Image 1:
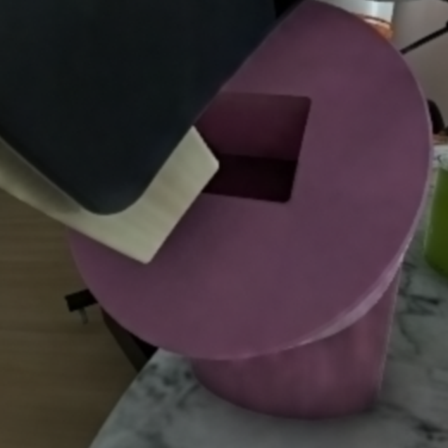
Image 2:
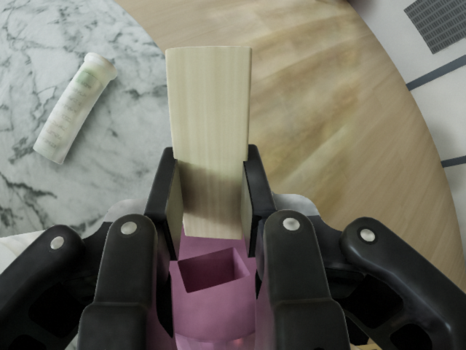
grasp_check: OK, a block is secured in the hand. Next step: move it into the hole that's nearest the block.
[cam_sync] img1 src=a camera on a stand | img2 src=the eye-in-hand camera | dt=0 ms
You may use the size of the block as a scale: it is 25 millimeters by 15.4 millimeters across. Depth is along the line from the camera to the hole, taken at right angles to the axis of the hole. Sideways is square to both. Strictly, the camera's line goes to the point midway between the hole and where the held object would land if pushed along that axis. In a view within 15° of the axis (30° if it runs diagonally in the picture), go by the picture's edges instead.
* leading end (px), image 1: x=127, y=168
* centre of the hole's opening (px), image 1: x=220, y=139
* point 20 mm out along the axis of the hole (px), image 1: x=169, y=72
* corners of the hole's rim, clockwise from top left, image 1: x=168, y=90, x=312, y=97, x=289, y=203, x=136, y=184
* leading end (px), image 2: x=215, y=226
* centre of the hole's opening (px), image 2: x=212, y=268
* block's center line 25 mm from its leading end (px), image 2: x=213, y=179
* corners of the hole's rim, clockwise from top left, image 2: x=177, y=261, x=234, y=246, x=250, y=274, x=186, y=293
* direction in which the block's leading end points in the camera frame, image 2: [-0.02, 0.85, 0.53]
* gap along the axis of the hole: 14.3 mm
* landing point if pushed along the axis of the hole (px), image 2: x=216, y=248
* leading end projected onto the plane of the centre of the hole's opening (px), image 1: x=172, y=200

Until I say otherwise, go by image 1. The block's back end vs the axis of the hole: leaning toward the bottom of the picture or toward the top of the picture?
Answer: up

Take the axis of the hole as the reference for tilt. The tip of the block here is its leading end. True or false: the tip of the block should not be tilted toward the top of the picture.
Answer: False

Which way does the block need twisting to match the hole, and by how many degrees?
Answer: Counterclockwise, 25°

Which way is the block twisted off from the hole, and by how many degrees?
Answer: Clockwise, 25°

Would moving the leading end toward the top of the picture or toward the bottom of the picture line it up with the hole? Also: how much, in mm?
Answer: up, 12.9 mm

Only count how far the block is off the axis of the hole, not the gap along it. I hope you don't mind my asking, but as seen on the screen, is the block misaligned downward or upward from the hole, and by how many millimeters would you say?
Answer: Downward, 12.9 mm
